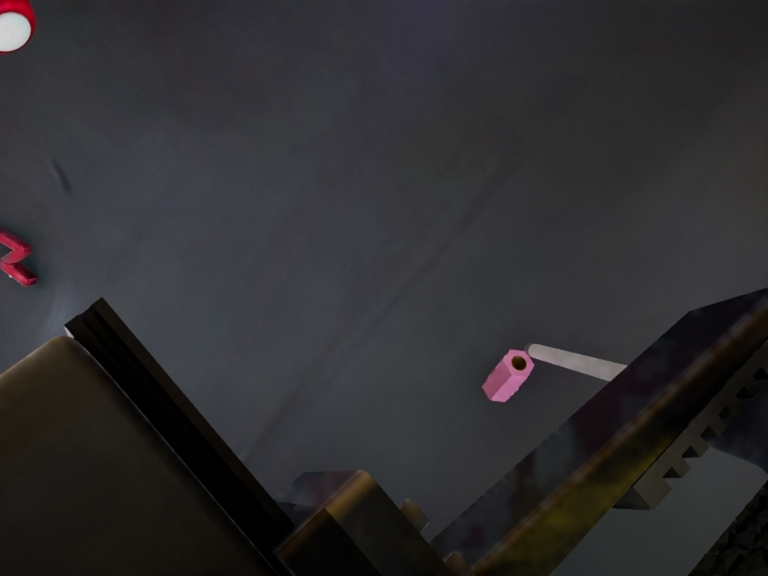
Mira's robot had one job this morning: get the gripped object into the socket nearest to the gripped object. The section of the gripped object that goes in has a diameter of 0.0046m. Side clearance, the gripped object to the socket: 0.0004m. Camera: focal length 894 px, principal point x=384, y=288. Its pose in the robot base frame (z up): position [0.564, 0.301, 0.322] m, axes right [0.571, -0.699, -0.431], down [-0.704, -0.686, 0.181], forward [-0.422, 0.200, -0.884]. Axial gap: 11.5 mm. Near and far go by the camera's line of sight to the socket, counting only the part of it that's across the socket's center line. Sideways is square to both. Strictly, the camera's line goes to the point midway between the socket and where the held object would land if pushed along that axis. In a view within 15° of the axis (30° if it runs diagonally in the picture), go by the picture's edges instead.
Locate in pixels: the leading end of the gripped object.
x=526, y=348

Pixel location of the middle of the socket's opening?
x=519, y=363

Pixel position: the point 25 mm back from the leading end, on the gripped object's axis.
x=543, y=353

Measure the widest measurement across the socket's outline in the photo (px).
16

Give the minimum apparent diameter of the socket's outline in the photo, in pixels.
13

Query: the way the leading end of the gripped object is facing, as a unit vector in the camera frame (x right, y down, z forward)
[-0.06, 0.01, 1.00]

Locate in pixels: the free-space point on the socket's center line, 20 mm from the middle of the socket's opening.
x=540, y=338

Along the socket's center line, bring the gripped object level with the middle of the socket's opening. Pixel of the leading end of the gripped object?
x=514, y=362

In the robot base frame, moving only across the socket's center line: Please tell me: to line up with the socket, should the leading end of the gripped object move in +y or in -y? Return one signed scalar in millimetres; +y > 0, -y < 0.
-1.4

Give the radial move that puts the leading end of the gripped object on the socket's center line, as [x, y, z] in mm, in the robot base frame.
[0.6, -1.4, -0.9]

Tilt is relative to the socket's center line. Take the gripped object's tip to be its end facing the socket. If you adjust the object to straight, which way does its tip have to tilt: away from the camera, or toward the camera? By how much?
Toward the camera, 28 degrees

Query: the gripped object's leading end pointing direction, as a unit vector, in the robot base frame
[-0.46, 0.24, -0.86]
